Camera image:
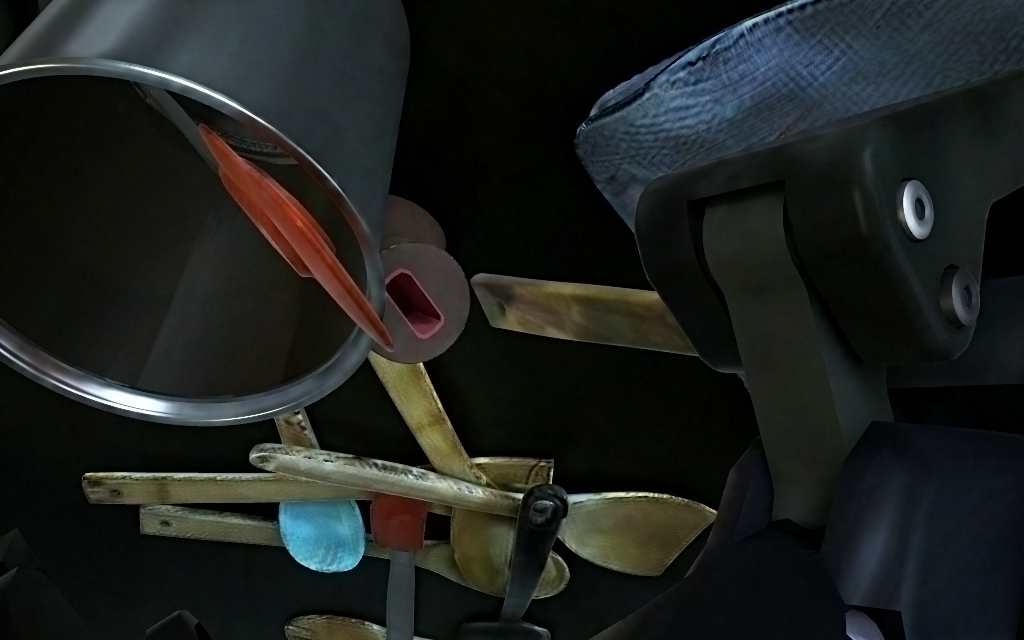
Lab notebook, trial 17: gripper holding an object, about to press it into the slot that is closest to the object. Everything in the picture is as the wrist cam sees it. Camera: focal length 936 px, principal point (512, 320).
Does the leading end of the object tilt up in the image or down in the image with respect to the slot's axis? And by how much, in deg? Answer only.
Down, 5 degrees
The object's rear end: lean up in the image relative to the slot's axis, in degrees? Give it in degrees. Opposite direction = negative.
5
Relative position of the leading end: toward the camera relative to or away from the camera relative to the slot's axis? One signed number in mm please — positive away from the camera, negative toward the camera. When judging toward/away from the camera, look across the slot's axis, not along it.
21
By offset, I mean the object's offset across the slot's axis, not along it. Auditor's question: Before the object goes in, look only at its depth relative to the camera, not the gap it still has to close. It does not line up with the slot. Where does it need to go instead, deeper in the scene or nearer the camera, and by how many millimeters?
Nearer the camera, 21 mm
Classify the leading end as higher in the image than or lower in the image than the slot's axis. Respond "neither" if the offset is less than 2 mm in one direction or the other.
Higher
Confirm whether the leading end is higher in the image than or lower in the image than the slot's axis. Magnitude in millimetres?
Higher, 12 mm
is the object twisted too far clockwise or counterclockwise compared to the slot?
clockwise
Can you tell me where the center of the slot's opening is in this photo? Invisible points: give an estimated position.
(413, 303)
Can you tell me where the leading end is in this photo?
(485, 299)
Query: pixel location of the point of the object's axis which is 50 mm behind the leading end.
(539, 306)
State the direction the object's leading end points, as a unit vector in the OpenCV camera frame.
[-0.43, -0.07, 0.90]
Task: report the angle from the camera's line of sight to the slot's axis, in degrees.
21 degrees
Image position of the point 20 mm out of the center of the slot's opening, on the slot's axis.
(429, 309)
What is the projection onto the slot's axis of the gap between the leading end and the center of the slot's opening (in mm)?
22 mm
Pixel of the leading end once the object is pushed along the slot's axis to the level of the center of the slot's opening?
(465, 293)
